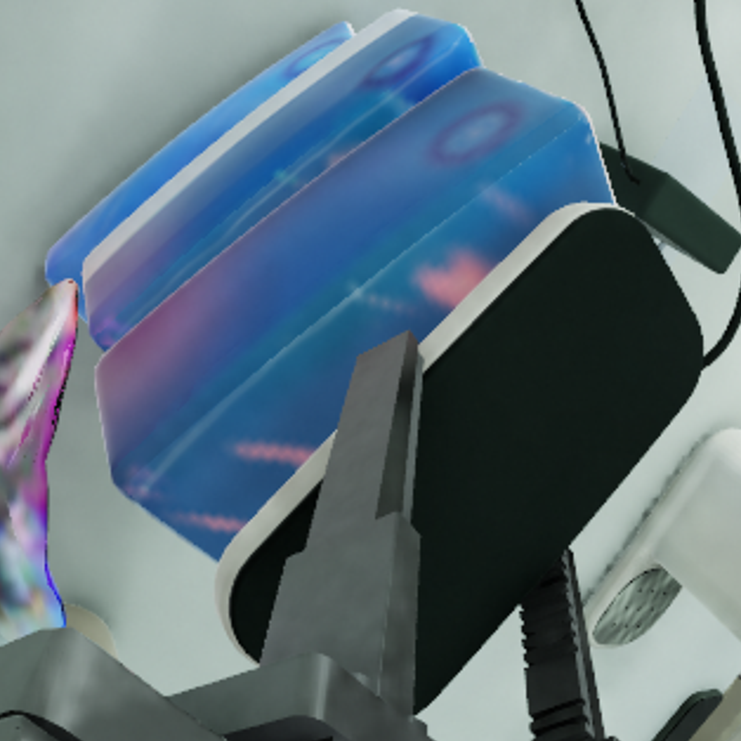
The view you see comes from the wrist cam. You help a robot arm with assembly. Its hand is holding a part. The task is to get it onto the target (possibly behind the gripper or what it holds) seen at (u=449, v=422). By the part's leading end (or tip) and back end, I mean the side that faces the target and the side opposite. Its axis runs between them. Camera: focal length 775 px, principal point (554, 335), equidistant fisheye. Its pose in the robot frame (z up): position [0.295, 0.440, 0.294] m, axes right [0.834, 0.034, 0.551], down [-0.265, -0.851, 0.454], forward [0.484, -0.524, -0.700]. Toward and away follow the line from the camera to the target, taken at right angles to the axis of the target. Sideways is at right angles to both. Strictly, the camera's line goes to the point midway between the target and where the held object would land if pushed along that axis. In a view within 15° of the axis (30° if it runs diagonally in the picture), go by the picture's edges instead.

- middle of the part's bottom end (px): (469, 456)
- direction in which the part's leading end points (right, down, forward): [-0.59, -0.16, 0.79]
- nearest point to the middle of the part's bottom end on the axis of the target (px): (489, 469)
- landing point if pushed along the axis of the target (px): (430, 409)

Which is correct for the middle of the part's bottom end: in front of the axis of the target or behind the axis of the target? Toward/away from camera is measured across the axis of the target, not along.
in front

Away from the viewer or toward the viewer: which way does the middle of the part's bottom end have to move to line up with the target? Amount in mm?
away, 7.5 mm

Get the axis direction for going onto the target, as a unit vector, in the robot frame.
[0.00, 0.00, -1.00]

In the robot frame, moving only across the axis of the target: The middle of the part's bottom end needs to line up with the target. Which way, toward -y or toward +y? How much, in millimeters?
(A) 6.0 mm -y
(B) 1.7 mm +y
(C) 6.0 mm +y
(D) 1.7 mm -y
A

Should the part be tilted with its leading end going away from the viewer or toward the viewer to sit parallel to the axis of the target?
toward

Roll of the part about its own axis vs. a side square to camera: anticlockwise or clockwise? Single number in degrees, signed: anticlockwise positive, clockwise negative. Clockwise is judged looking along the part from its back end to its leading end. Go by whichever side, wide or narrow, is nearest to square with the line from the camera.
-15.6

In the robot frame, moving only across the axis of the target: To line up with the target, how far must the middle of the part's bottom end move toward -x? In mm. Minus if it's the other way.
-4.8
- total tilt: 17.9°
